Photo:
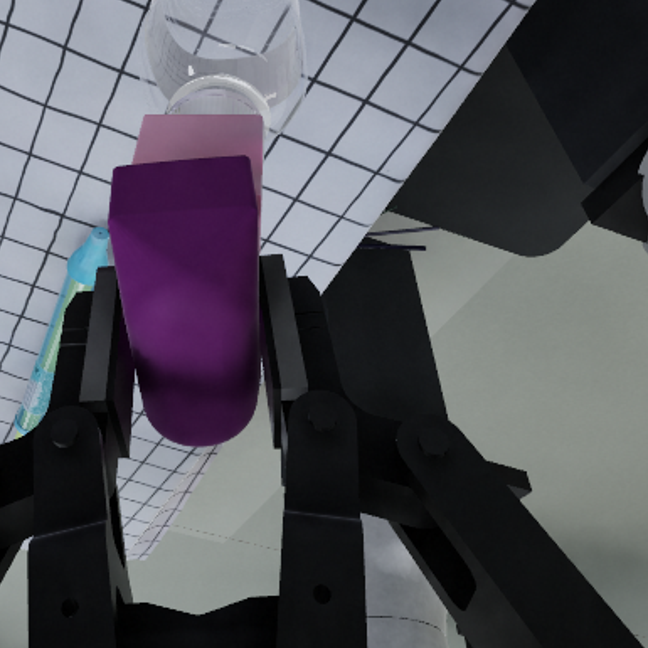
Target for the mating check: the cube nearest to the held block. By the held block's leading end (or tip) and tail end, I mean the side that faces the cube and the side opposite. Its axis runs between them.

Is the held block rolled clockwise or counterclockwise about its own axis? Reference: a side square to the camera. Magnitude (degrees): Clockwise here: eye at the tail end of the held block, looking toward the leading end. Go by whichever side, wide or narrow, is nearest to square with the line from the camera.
Counterclockwise, 3 degrees

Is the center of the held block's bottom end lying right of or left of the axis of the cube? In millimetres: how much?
Left, 1 mm

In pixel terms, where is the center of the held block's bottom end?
[191, 254]

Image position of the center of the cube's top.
[194, 247]

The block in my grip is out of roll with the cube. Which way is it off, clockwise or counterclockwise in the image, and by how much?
Counterclockwise, by 2°.

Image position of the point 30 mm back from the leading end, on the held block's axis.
[193, 355]

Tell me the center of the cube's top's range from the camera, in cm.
17.4 cm

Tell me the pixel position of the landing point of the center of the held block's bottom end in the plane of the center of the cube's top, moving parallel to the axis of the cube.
[191, 247]

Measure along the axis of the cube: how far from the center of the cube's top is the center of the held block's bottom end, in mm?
2 mm
